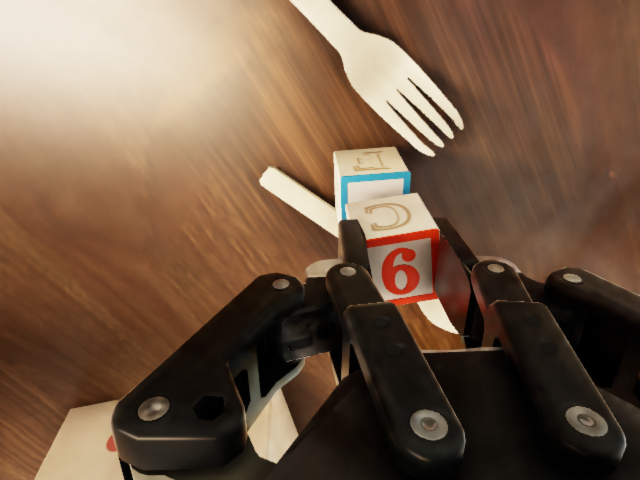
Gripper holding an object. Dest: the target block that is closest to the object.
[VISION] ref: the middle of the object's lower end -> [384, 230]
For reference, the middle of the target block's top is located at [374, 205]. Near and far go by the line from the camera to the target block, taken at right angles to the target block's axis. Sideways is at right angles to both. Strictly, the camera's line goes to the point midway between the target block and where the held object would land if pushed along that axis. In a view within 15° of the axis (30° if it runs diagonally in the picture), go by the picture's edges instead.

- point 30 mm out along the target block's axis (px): [387, 242]
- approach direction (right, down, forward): [-0.04, -0.50, 0.87]
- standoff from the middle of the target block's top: 10.5 mm
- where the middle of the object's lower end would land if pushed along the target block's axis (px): [380, 218]

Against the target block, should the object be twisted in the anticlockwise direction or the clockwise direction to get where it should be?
clockwise

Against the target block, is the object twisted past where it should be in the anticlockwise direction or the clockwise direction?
anticlockwise

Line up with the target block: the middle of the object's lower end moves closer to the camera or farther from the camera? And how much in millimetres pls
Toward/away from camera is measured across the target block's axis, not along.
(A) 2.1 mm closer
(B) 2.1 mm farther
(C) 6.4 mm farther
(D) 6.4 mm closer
D

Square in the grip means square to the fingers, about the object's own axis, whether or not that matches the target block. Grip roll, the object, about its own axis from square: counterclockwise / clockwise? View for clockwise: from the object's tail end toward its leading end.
counterclockwise

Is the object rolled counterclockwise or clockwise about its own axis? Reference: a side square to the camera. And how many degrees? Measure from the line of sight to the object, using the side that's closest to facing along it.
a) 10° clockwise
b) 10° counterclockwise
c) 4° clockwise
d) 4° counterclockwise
a
